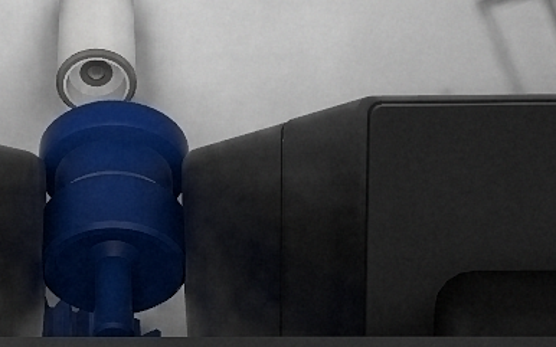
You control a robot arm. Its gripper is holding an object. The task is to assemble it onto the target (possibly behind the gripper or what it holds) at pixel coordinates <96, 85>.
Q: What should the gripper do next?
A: Tilt the object's rear end 10° towards the camera, pivoting on its leading end. Move the object 1.7 mm left and 1.6 mm away from the camera. Then guide it straight on.
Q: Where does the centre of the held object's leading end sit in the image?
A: (113, 149)
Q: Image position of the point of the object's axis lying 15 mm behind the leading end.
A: (113, 271)
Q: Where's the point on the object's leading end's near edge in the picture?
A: (113, 96)
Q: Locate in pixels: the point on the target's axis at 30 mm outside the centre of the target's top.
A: (96, 277)
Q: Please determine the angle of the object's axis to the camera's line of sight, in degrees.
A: 47
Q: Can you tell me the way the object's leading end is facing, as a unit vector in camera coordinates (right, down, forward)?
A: [0.04, -0.67, 0.74]
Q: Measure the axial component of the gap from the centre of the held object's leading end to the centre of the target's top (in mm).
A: 13.2
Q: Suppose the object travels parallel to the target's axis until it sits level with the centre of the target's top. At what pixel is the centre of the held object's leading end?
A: (112, 72)
